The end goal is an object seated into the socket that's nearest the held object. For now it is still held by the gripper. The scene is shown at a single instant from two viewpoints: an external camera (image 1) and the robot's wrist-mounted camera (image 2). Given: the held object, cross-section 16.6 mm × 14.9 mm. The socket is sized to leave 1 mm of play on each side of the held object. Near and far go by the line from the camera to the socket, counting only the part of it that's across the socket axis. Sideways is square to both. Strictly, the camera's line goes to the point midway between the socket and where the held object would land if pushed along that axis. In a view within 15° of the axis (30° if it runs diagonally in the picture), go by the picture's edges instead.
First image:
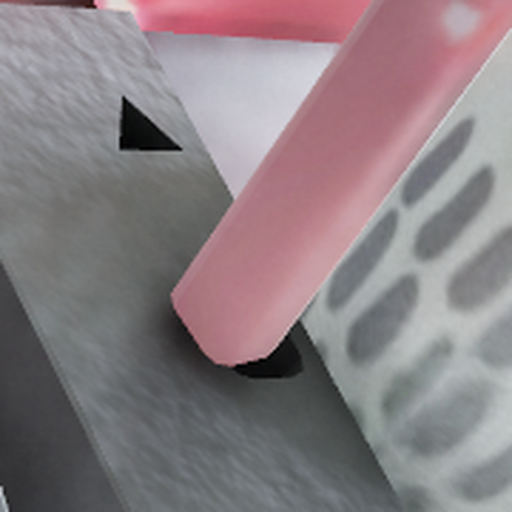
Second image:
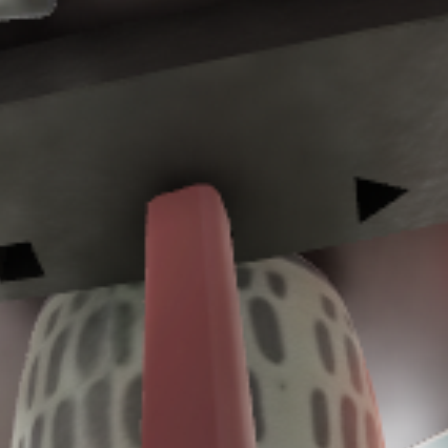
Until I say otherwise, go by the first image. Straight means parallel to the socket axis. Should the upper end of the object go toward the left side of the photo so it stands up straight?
No

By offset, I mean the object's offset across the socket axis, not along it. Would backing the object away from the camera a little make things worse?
No

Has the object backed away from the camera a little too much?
No

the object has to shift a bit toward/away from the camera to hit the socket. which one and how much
away, 5.6 mm

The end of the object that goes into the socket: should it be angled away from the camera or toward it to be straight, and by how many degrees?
Toward the camera, 4.9°

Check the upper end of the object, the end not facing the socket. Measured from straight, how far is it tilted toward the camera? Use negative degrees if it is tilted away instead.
4.9°

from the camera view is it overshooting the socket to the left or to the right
to the left

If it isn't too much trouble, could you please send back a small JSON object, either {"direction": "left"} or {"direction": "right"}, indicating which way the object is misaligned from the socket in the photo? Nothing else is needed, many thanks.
{"direction": "left"}

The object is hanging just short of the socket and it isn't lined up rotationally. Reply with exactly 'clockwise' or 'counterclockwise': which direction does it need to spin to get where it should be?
clockwise

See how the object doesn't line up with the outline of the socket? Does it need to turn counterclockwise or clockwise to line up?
clockwise

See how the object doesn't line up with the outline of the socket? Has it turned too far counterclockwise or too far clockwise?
counterclockwise
